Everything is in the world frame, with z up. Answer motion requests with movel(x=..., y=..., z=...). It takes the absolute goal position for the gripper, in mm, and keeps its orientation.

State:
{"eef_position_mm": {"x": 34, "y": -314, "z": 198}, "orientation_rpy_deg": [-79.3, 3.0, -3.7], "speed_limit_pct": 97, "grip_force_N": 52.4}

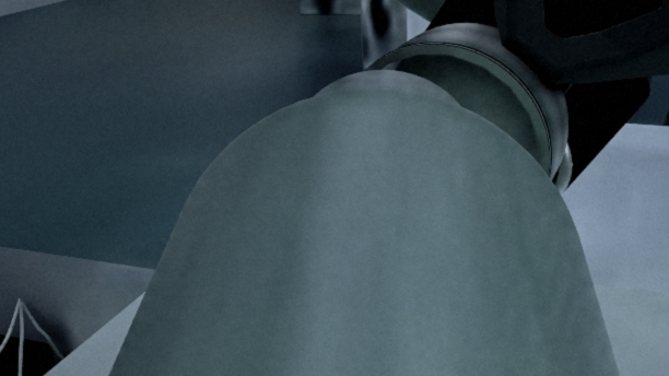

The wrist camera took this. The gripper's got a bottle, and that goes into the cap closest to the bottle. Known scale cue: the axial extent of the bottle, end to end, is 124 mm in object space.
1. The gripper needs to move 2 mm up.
movel(x=34, y=-314, z=200)
